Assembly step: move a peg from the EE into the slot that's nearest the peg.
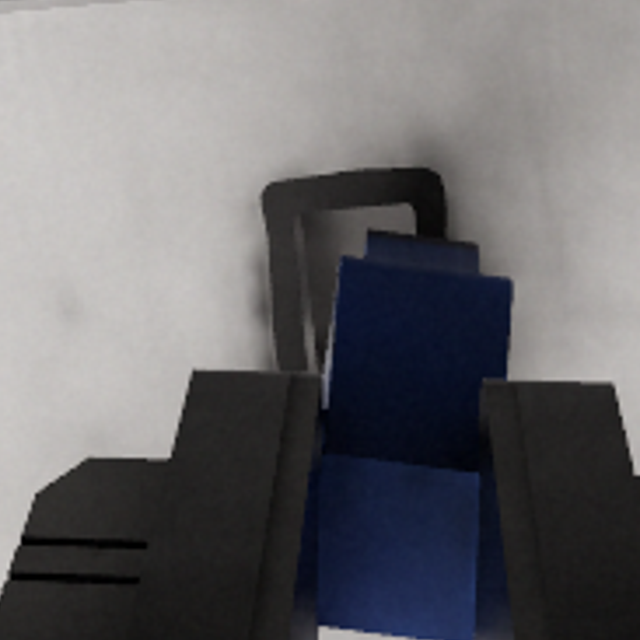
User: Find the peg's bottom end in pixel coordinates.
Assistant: (401, 379)

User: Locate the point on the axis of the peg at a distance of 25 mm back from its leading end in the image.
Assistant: (398, 543)

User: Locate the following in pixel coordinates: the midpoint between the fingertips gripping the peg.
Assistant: (397, 606)

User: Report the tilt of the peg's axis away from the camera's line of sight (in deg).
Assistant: 20 deg

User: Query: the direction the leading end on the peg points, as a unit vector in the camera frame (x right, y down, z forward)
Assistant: [0.01, -0.26, 0.97]

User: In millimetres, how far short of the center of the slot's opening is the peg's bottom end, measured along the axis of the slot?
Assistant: 3.8 mm

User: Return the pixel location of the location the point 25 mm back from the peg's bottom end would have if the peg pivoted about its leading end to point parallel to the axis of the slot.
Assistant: (402, 548)

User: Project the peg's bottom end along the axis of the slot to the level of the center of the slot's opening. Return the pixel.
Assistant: (401, 358)

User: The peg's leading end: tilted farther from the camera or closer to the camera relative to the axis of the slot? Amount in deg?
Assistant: Farther, 1 deg

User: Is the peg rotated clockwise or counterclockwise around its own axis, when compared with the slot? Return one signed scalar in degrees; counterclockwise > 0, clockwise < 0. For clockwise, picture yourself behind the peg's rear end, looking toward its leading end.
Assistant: -13

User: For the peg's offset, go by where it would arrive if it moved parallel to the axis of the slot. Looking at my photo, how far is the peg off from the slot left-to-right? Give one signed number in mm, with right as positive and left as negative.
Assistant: +2.1 mm

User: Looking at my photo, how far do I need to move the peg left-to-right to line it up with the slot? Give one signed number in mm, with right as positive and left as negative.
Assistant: -2.1 mm

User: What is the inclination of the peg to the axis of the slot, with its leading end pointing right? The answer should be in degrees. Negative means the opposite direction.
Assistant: 0
